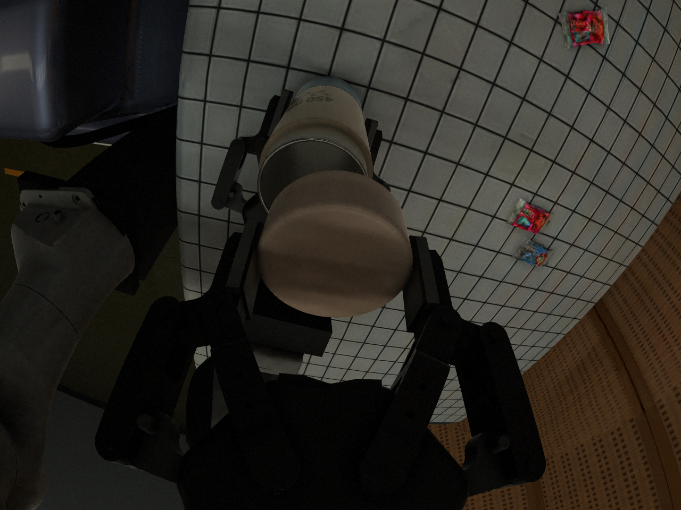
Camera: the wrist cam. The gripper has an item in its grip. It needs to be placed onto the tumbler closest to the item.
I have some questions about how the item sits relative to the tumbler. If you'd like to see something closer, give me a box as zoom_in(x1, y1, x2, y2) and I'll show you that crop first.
zoom_in(180, 90, 430, 340)
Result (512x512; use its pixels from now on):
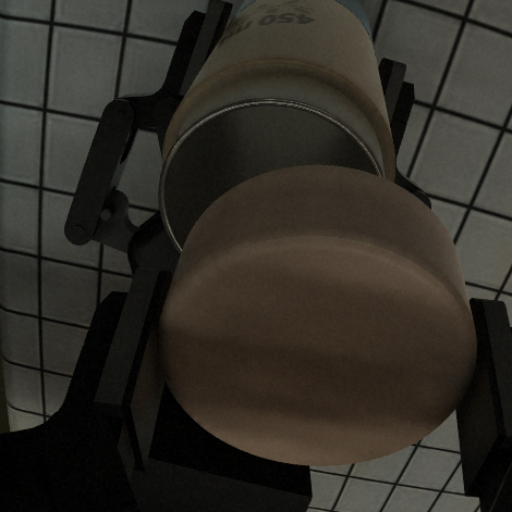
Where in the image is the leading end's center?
x=319, y=291
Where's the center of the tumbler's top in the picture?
x=271, y=207
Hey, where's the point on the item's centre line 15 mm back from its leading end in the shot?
x=317, y=335
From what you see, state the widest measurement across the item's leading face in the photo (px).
282
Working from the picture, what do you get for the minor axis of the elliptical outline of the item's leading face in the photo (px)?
225
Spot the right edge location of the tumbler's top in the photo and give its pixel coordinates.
x=387, y=218
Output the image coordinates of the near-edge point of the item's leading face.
x=335, y=164
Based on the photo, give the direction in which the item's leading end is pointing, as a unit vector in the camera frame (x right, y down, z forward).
[0.02, -0.66, 0.75]
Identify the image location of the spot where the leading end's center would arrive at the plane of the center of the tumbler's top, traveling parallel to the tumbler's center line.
x=321, y=240
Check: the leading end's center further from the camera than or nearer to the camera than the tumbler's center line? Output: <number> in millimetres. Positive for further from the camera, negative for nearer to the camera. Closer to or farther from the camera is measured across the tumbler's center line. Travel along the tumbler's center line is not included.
8
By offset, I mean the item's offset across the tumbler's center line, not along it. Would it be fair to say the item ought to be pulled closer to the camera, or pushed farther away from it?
pulled
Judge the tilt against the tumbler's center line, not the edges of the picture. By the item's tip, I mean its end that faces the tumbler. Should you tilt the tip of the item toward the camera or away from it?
away
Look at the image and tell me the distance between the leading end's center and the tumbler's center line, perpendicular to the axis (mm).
15
